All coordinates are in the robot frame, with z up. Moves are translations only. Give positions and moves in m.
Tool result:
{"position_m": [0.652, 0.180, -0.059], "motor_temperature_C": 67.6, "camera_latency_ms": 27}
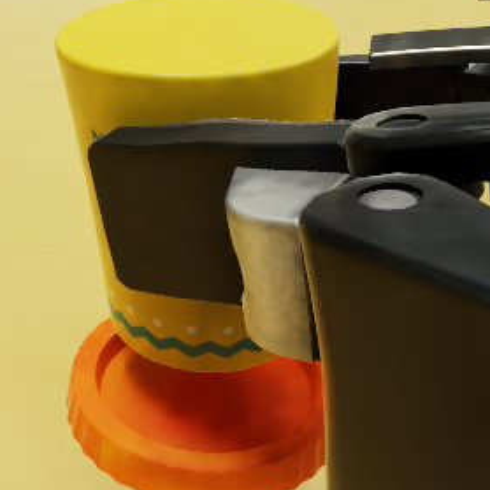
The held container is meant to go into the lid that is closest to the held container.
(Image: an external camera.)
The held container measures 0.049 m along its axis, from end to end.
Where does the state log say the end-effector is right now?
[0.652, 0.180, -0.059]

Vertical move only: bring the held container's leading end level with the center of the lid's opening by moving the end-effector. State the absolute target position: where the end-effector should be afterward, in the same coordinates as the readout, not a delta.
[0.652, 0.180, -0.067]
